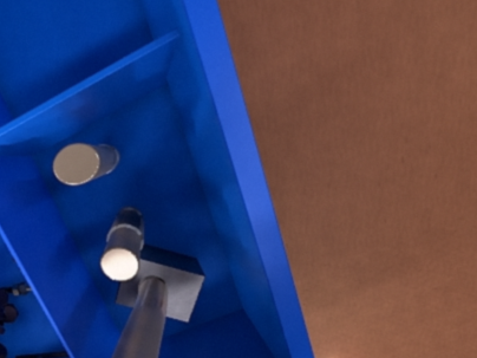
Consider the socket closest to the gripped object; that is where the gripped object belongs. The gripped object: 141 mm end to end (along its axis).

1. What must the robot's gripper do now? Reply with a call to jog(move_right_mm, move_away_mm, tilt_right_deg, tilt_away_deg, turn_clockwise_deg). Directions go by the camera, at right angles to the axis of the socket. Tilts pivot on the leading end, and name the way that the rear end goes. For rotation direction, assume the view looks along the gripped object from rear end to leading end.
jog(-0.9, 4.3, 6, 2, 0)
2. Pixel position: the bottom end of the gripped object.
x=154, y=291
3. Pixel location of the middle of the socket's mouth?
x=152, y=289
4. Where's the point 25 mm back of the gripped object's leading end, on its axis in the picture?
x=150, y=304
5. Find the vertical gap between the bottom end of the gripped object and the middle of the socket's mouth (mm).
15.8
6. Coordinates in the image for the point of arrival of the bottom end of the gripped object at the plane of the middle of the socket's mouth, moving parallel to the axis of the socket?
x=153, y=283
